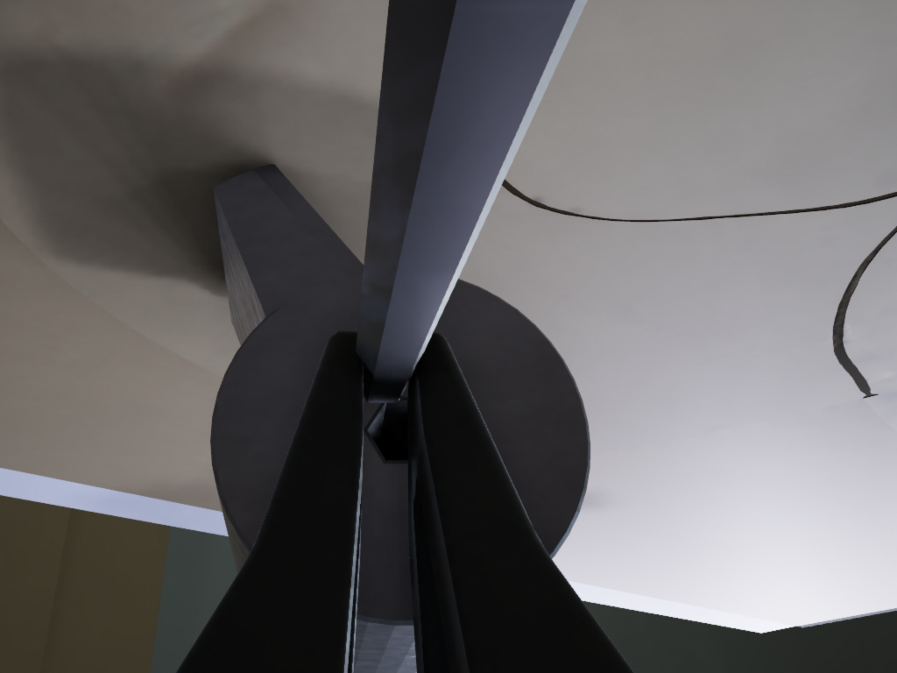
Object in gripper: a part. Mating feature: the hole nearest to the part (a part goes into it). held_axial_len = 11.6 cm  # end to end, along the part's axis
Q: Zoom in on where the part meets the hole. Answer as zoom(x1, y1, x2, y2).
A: zoom(120, 160, 630, 670)
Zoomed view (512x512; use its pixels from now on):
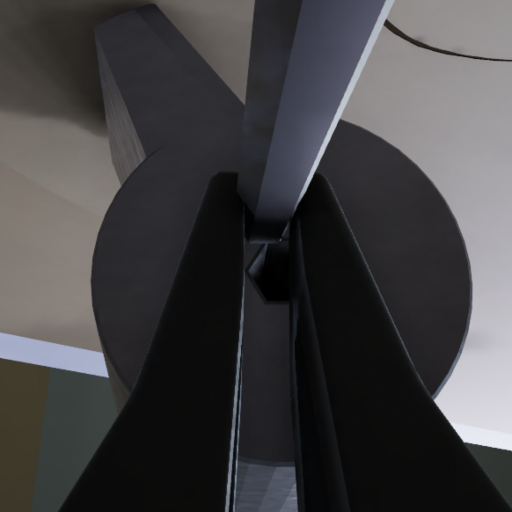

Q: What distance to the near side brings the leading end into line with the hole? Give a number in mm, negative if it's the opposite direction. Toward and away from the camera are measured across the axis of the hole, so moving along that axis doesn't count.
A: -5.6

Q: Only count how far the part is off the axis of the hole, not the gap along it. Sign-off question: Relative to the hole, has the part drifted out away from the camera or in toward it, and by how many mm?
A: In toward the camera, 5.6 mm

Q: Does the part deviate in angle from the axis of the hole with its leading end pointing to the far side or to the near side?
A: far side

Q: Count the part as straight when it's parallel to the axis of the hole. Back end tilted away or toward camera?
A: toward

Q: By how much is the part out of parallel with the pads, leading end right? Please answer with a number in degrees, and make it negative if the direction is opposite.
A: -1

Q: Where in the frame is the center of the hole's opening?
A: (286, 270)

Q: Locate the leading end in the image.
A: (263, 218)

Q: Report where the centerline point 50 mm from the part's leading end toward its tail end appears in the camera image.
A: (295, 105)

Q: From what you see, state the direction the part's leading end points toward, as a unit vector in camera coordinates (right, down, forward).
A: [-0.11, 0.20, 0.97]

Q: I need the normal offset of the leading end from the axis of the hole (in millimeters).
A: 7.1 mm
